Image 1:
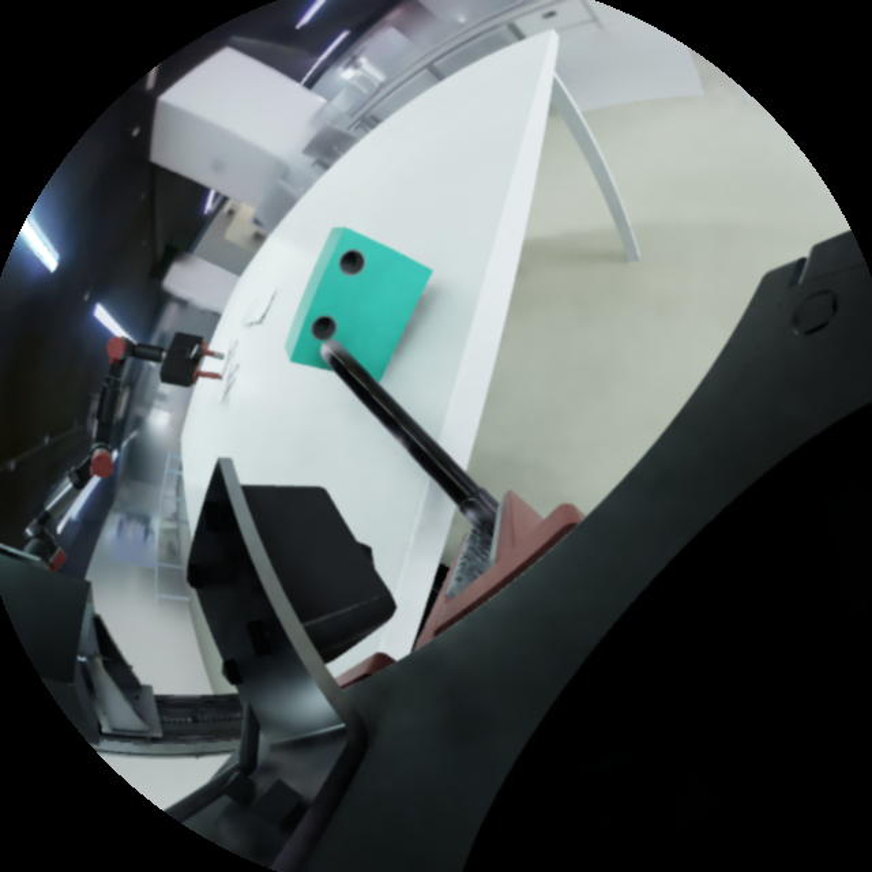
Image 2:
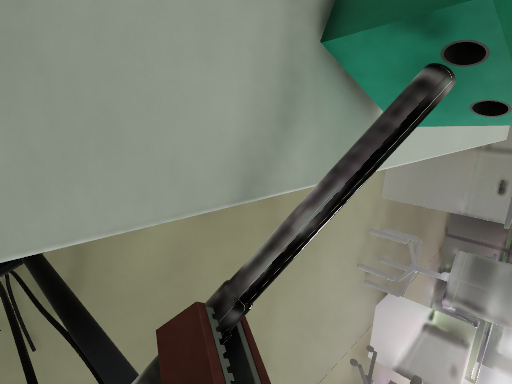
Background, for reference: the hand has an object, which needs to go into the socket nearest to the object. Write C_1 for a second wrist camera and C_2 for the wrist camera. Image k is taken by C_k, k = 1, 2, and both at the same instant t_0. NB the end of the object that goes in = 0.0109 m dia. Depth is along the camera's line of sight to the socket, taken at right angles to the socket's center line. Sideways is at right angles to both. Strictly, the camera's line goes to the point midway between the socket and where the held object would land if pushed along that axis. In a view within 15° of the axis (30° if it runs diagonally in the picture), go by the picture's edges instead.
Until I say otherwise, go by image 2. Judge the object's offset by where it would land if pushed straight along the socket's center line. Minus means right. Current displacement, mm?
4.3 mm
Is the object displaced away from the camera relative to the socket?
No
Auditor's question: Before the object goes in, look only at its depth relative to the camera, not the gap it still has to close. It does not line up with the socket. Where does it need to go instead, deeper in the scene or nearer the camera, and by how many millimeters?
Deeper in the scene, 4.9 mm
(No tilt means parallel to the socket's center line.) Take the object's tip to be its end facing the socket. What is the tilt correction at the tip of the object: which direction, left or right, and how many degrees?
Left, 24°
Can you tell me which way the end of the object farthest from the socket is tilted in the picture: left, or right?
Left
